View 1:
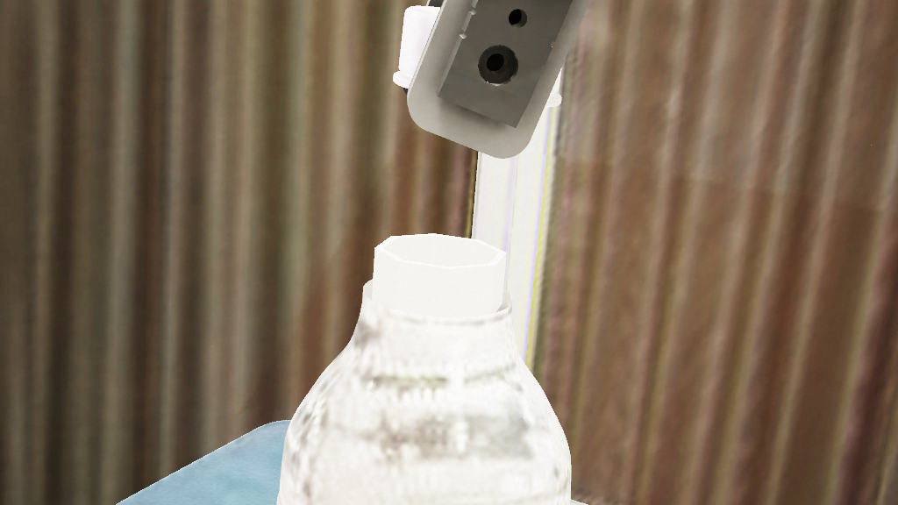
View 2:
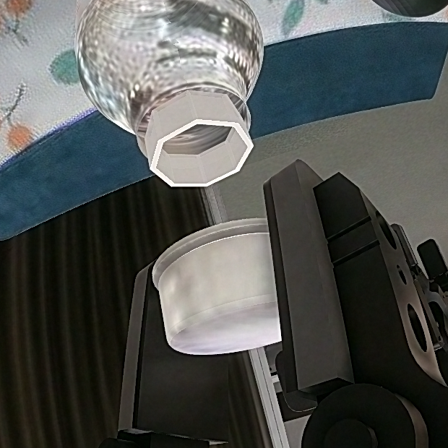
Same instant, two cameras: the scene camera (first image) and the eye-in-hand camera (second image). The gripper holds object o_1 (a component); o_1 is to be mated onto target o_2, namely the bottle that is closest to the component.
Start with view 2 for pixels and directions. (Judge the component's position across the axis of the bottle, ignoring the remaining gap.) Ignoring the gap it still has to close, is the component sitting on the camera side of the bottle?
Yes

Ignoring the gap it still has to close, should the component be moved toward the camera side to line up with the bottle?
No

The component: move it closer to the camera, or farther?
Farther

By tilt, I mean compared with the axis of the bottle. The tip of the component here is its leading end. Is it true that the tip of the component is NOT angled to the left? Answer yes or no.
yes

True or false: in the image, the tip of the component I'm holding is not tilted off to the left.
True

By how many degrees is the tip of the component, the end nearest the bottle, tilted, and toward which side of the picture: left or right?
3° to the right

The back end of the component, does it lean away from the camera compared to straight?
No
